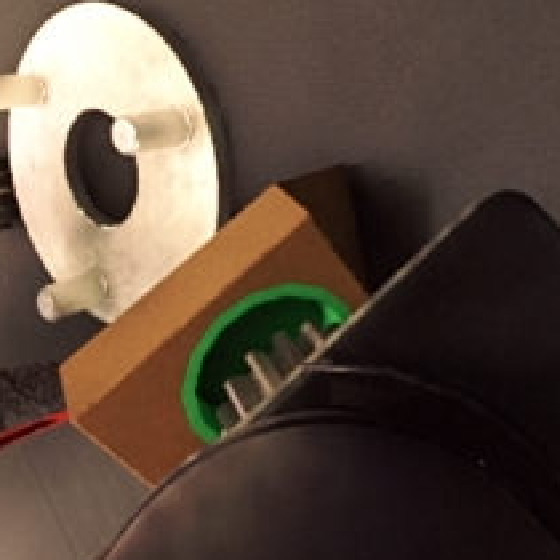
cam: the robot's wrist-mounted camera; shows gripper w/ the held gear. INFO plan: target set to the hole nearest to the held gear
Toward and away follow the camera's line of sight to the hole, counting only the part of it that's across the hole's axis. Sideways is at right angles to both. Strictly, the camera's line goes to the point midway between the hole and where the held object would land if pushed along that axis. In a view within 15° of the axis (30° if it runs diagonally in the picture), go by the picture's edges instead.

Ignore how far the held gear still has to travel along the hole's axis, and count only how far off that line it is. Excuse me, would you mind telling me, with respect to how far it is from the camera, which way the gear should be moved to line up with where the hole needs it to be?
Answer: Nearer the camera
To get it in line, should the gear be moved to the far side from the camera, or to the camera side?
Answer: To the camera side, 1.8 mm.
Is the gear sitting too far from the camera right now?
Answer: Yes
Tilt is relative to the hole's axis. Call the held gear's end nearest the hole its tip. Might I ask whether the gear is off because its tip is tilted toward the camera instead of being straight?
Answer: Yes
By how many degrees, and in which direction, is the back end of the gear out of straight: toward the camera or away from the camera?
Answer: 8°, away from the camera
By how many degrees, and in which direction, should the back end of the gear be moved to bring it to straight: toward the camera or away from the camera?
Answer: 8°, toward the camera
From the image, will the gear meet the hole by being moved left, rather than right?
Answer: Yes
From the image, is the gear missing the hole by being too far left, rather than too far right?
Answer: No
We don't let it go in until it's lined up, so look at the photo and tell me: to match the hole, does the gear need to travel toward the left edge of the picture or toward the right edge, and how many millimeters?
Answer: Toward the left edge, 1.4 mm
